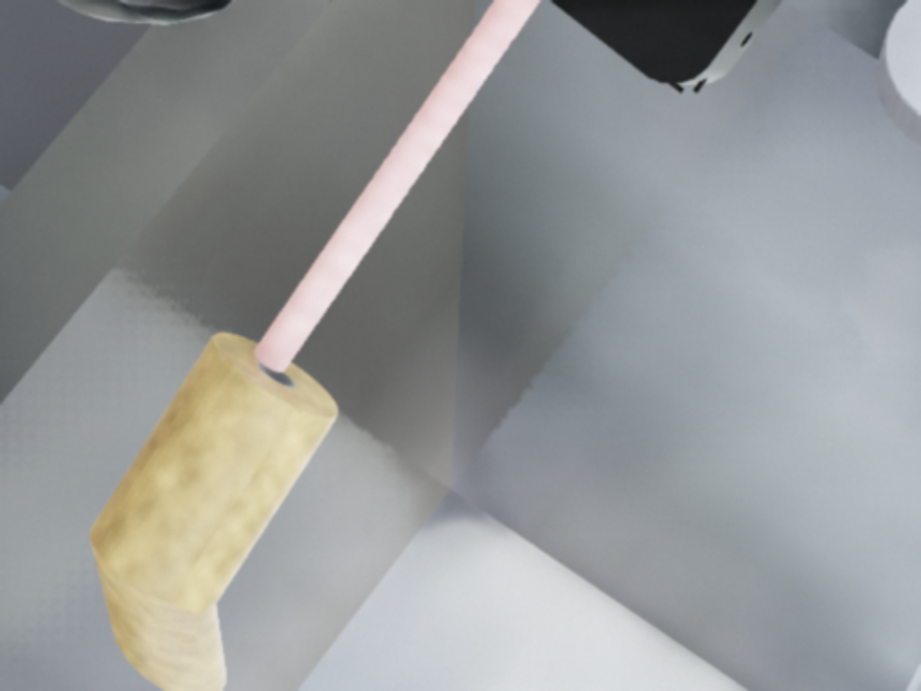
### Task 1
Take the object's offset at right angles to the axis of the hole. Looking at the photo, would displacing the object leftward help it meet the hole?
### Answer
No
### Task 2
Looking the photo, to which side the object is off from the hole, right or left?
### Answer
Left
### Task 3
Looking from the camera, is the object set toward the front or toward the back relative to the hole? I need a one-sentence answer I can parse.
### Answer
It is set toward the back.
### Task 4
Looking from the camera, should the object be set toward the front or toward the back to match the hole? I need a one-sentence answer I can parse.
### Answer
It should be set toward the front.
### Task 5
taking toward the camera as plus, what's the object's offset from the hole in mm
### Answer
-2.4 mm
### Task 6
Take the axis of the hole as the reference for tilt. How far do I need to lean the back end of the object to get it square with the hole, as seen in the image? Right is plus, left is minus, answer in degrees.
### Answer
-2°
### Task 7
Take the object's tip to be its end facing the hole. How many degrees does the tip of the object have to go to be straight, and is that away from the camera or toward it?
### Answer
5°, toward the camera
